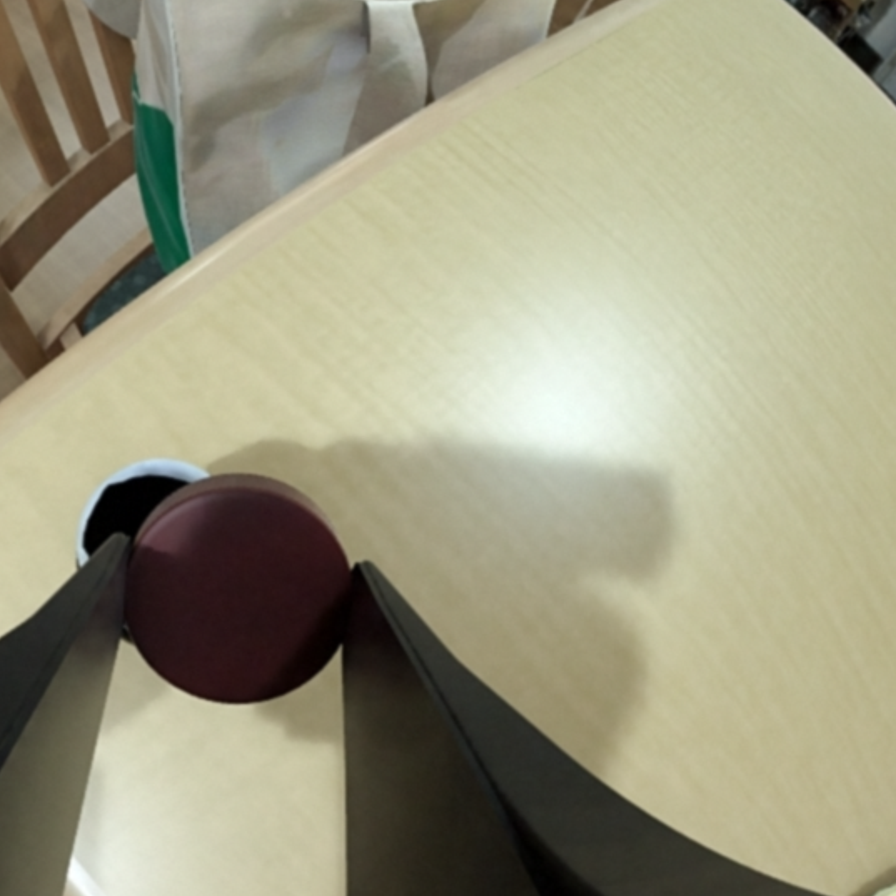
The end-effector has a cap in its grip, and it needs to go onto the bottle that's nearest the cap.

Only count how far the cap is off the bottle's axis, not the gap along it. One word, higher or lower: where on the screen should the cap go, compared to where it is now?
higher

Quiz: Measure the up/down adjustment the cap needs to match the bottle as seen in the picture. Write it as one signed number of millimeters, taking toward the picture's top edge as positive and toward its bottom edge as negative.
+11.6 mm

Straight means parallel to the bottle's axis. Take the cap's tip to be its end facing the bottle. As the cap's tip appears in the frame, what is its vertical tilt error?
Tip tilted up
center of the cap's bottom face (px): (237, 581)
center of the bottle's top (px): (158, 539)
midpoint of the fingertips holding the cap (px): (235, 560)
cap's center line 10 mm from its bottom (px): (238, 600)
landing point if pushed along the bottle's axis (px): (237, 592)
